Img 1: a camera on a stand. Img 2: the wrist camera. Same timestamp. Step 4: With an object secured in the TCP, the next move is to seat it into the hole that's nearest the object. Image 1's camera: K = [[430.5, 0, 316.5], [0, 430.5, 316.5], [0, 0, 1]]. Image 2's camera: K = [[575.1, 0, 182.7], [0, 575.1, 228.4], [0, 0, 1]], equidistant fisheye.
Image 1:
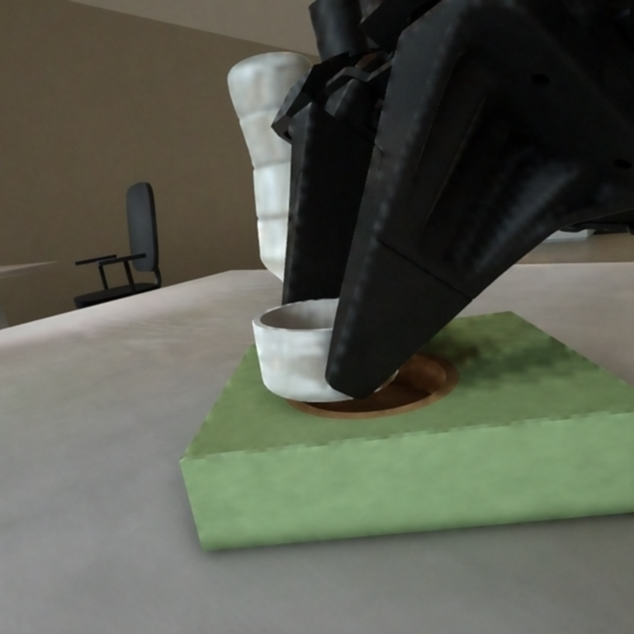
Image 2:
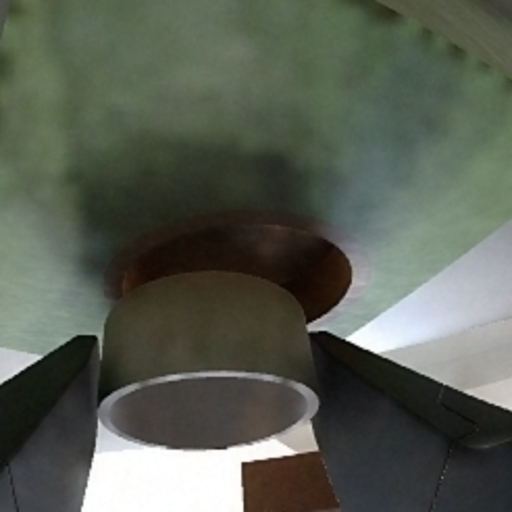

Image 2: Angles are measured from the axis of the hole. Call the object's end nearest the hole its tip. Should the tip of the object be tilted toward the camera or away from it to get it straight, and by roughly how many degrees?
Toward the camera, 3°
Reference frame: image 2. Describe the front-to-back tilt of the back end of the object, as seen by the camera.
Leaning toward the camera
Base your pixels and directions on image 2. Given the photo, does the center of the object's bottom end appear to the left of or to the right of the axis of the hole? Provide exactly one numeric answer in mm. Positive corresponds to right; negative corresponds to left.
-6.3
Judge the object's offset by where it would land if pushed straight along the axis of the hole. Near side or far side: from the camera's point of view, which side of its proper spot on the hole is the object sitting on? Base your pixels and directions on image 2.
Far side
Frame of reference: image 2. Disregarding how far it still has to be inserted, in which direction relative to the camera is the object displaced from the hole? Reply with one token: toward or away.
away
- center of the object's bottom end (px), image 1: (330, 377)
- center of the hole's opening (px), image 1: (368, 378)
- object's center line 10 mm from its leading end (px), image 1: (327, 344)
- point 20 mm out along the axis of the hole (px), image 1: (360, 310)
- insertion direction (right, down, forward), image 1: [0.15, 0.96, 0.25]
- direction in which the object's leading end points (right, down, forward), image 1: [0.09, 0.97, 0.24]
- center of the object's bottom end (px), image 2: (205, 322)
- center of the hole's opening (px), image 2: (238, 293)
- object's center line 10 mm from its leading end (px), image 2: (206, 370)
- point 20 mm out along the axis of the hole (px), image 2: (244, 400)
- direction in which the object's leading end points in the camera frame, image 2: [-0.01, -0.78, 0.63]
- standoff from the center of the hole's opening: 1.1 mm
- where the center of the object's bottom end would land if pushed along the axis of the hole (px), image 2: (204, 317)
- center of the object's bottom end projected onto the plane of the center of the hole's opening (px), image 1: (331, 381)
